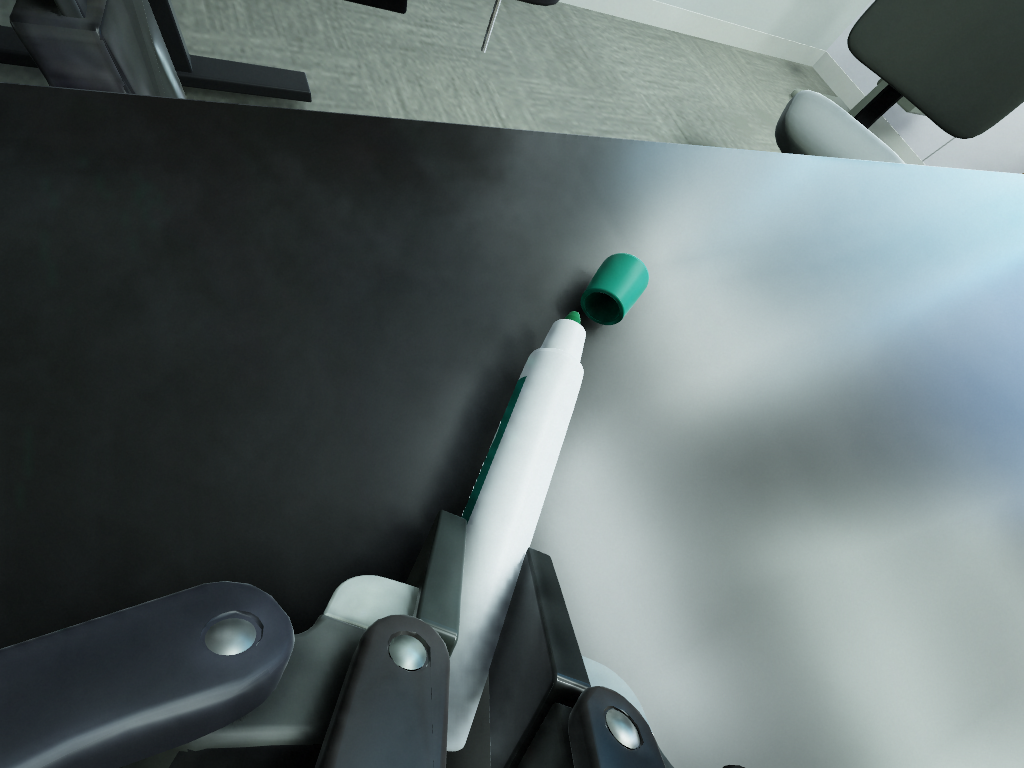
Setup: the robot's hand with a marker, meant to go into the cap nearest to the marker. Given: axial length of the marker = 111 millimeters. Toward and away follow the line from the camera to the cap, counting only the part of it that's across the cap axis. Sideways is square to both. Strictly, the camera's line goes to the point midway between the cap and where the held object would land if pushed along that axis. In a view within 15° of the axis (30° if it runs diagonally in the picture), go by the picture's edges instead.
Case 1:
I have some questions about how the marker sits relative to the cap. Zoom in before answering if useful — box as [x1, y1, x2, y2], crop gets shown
[440, 210, 660, 430]
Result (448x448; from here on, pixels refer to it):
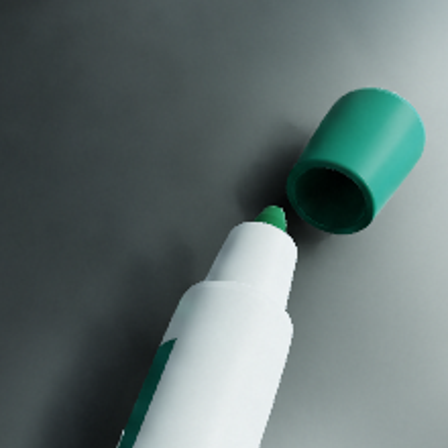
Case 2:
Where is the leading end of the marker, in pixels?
(275,211)
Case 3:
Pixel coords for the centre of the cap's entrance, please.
(328,199)
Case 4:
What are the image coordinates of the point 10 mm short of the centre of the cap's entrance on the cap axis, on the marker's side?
(303,232)
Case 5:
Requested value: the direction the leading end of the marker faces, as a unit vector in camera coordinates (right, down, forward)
[0.34, -0.82, 0.46]
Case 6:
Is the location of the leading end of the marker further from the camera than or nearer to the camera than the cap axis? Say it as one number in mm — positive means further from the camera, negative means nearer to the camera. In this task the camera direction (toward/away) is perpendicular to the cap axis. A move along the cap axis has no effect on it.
-6
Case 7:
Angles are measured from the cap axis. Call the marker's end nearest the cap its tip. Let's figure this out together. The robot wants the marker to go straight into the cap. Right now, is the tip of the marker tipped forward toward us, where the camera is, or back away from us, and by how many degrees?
Forward toward us, 2.7 degrees.
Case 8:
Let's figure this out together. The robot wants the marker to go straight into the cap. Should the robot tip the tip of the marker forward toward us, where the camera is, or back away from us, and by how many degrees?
Back away from us, 2.7 degrees.
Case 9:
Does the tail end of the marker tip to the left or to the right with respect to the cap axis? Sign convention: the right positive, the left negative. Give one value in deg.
14.5
